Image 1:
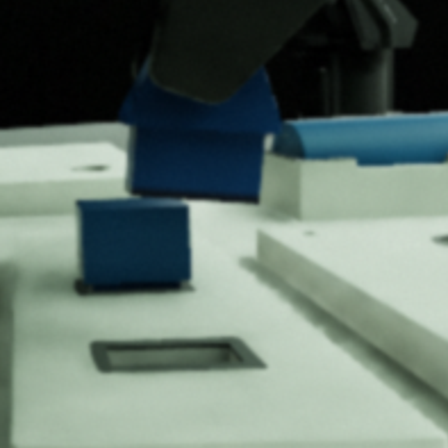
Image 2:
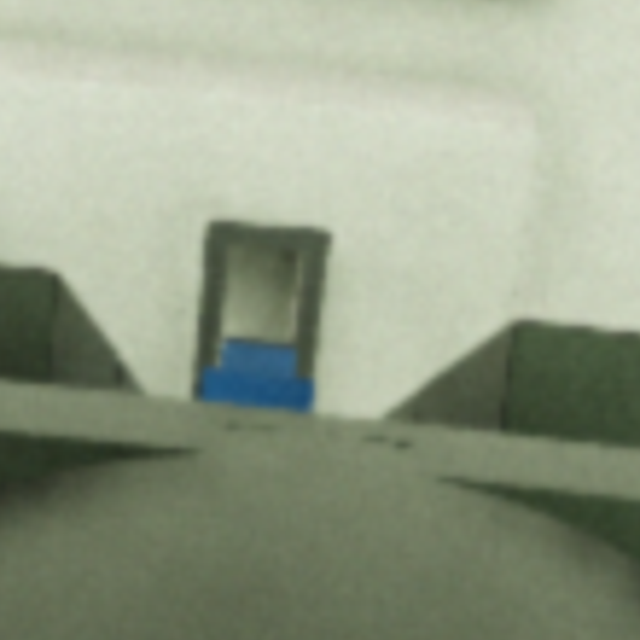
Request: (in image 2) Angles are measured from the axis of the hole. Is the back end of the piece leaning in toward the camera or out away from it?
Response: toward

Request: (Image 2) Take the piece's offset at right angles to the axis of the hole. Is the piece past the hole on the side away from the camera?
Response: No

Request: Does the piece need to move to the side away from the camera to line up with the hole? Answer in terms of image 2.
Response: Yes

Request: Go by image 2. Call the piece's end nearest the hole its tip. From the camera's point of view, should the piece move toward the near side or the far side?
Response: Toward the far side.
